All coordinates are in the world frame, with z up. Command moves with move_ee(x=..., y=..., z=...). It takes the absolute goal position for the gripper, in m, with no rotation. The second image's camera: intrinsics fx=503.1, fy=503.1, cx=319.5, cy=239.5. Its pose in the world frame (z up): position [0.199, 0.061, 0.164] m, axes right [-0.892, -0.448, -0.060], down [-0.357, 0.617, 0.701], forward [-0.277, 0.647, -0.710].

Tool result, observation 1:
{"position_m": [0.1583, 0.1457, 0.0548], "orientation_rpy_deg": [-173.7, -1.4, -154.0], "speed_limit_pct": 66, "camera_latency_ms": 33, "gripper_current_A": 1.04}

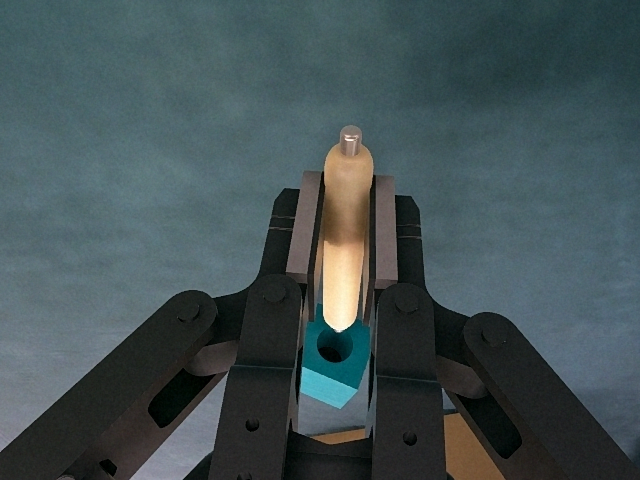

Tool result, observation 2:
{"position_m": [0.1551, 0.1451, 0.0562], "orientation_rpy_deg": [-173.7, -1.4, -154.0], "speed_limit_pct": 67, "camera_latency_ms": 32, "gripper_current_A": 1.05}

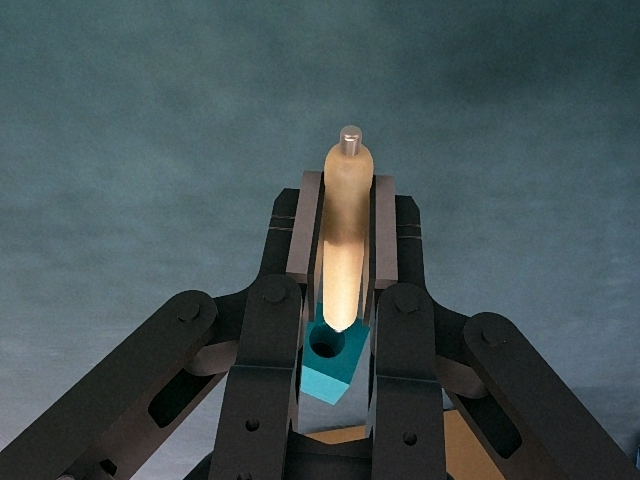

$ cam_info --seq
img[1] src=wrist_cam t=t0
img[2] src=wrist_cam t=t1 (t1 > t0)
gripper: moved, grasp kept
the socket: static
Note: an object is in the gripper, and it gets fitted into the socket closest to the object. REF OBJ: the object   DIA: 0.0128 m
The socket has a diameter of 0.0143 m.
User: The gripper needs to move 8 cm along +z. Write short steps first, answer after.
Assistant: Now at [0.1551, 0.1451, 0.0562]
Move by [0.0000, 0.0000, 0.0800]
x: 0.1551 + 0.0000 = 0.1551
y: 0.1451 + 0.0000 = 0.1451
z: 0.0562 + 0.0800 = 0.1362
Answer: move_ee(x=0.1551, y=0.1451, z=0.1362)
